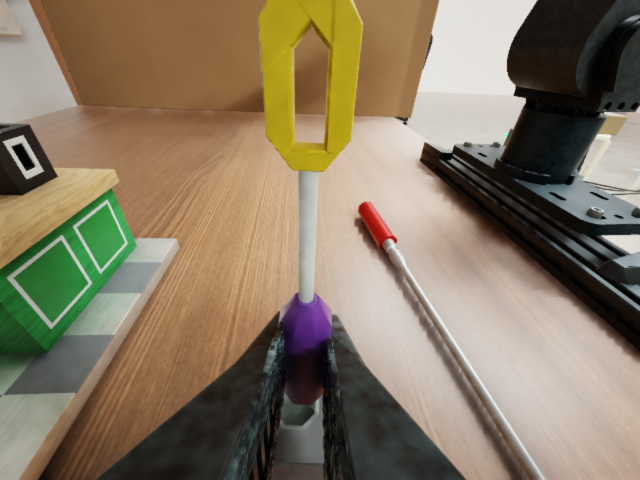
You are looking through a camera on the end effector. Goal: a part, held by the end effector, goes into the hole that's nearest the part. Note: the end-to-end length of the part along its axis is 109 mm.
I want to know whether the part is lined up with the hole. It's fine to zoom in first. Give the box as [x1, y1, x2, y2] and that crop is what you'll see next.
[190, 260, 370, 440]
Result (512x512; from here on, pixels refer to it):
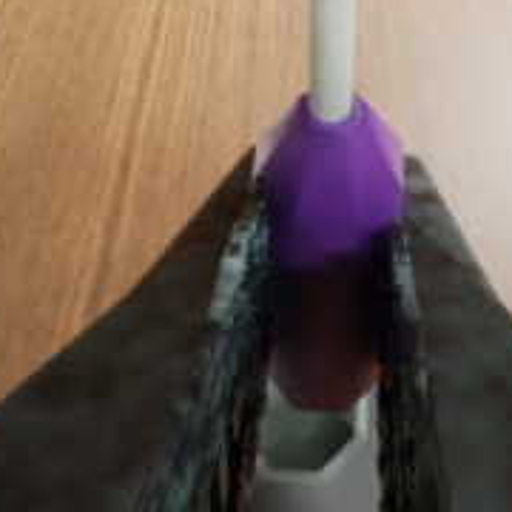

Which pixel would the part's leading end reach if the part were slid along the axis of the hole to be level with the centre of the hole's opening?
[323, 419]

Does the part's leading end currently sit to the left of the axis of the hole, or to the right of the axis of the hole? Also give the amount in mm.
right, 3.2 mm

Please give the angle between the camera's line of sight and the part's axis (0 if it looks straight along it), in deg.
27°

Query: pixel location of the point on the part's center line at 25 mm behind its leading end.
[327, 239]

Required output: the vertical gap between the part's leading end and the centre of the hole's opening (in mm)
17.9 mm

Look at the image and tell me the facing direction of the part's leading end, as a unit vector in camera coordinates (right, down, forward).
[-0.04, 0.83, 0.56]

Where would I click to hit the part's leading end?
[325, 357]

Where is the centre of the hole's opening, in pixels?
[301, 405]

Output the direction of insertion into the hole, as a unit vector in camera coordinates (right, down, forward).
[-0.05, 0.81, 0.58]

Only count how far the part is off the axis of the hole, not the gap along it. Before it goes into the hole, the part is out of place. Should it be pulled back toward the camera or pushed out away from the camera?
Pushed out

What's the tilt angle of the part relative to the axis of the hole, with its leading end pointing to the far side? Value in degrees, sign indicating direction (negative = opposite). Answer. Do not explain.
-1
